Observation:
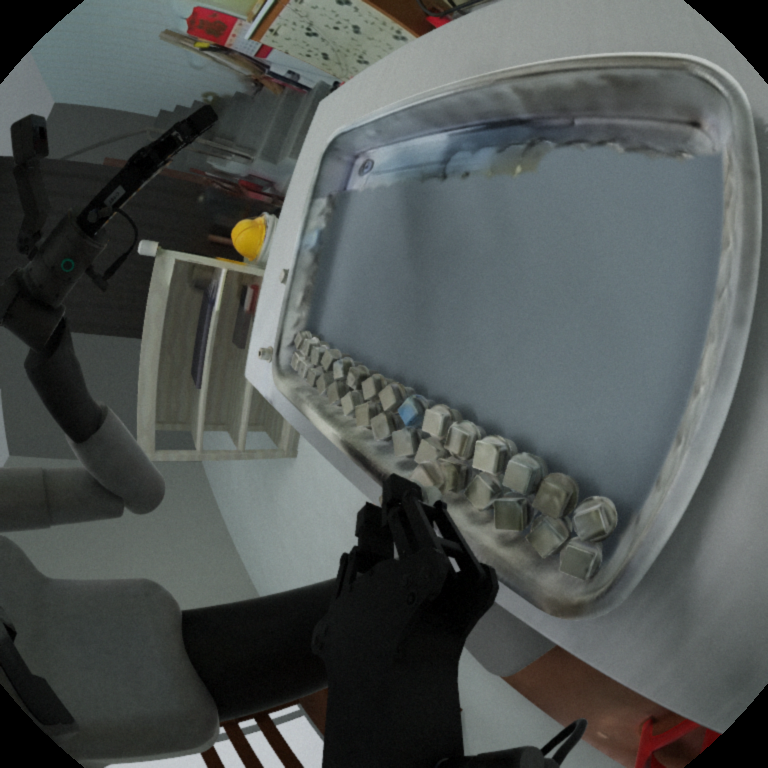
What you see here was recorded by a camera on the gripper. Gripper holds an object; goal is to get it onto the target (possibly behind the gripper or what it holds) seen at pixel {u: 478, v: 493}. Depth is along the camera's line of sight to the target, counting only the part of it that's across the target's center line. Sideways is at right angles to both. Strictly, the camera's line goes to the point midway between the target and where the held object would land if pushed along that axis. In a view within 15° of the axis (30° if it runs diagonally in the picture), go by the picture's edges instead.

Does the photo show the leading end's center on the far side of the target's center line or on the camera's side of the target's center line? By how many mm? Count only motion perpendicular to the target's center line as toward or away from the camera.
3.4 mm to the far side

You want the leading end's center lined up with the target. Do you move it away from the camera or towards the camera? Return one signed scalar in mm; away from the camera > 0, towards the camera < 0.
-3.4

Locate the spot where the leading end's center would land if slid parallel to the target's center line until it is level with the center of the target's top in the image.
(472, 490)

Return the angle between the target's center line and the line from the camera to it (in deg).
35

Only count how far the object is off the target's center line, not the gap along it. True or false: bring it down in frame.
True

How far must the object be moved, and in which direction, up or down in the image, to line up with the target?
3.3 mm down

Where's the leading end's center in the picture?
(432, 502)

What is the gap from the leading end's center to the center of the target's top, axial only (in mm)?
40.4

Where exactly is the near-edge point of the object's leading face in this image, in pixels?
(444, 498)

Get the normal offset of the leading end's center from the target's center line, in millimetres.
4.8
